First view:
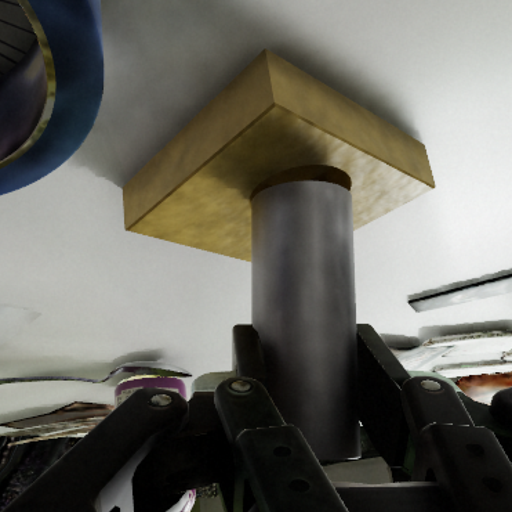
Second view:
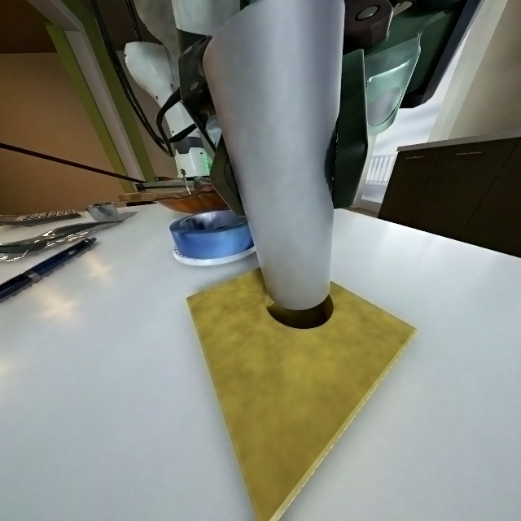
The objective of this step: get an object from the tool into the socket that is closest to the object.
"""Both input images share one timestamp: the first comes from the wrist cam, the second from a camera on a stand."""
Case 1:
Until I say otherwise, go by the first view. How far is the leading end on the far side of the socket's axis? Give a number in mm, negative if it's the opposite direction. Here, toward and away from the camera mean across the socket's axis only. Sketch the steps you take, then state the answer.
The first view: leading end at (301, 202), socket at (299, 195)
The second view: leading end at (296, 284), socket at (297, 299)
Let g be the gap along the axis, d the offset away from the first view's camera, and s the offset to the right in the first view
s ≈ 0.0 mm
In the first view it looks 2.3 mm out along the axis: 0.87 g + 0.5 d = 2.3
In the second view it looks 7.7 mm out along the axis: 0.71 g - 0.69 d + 0.12 s = 7.7
Solving: g = 5.7 mm, d = -5.3 mm
Answer: -5.3
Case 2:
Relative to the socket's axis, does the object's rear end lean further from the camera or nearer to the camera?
further
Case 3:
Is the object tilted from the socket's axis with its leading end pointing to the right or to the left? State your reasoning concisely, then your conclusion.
Leading end at (301, 202)
50 mm back along its center line: (303, 359)
If it were straight, that would be at (327, 354)
The difference has a component of 25.2 px to the left
At about 3.45 px/mm, that's 25.2 / 3.45 = 7.3 mm
Its rear end leans asin(7.3 / 50) = 8° that way, so its leading end points to the right
Answer: right
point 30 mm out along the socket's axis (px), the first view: (314, 279)
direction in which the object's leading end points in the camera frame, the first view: [0.01, -0.98, 0.18]
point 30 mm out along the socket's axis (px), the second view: (301, 246)
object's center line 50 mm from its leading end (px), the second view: (284, 179)
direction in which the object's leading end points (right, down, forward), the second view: [0.22, 0.79, 0.57]
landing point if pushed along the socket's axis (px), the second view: (296, 292)
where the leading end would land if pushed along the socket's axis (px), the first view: (298, 186)
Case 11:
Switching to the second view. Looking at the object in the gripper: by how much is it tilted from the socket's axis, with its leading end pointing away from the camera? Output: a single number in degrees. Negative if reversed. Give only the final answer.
7
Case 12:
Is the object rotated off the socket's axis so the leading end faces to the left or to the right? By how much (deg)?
right, 7°
